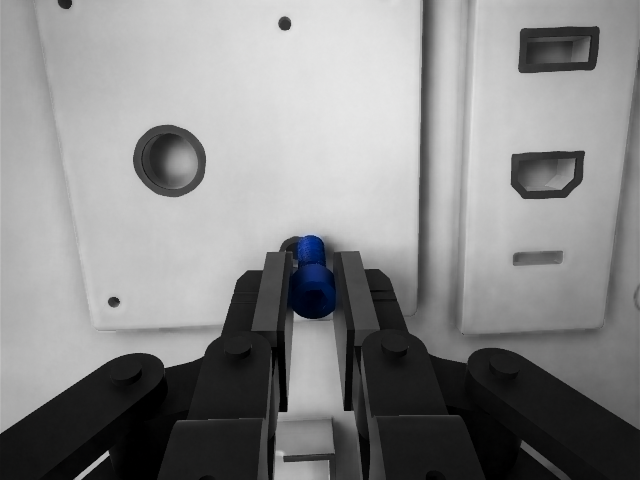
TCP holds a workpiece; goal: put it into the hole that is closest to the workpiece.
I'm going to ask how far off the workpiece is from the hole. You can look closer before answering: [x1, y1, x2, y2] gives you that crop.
[250, 210, 360, 320]
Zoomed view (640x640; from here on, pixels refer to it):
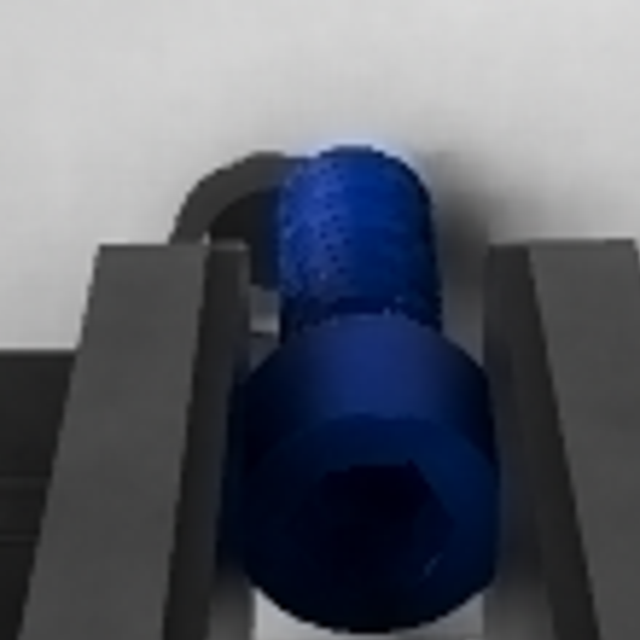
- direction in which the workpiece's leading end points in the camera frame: [-0.04, -0.51, 0.86]
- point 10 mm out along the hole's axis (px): [274, 319]
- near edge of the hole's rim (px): [278, 187]
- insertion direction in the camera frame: [-0.03, -0.25, 0.97]
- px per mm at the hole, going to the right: 17.9
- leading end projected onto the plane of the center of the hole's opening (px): [354, 187]
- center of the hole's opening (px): [277, 264]
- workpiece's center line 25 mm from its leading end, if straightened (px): [360, 356]
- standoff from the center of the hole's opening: 4.2 mm
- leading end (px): [355, 207]
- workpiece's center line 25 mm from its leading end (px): [370, 489]
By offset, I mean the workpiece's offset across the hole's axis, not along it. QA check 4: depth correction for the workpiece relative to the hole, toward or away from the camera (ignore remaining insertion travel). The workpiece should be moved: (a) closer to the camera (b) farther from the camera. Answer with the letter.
b
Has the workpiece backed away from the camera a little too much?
No
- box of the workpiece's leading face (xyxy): [277, 140, 432, 273]
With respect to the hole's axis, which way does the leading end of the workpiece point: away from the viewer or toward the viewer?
toward
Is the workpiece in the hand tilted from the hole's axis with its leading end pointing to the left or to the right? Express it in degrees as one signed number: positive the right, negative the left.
-1
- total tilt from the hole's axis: 16°
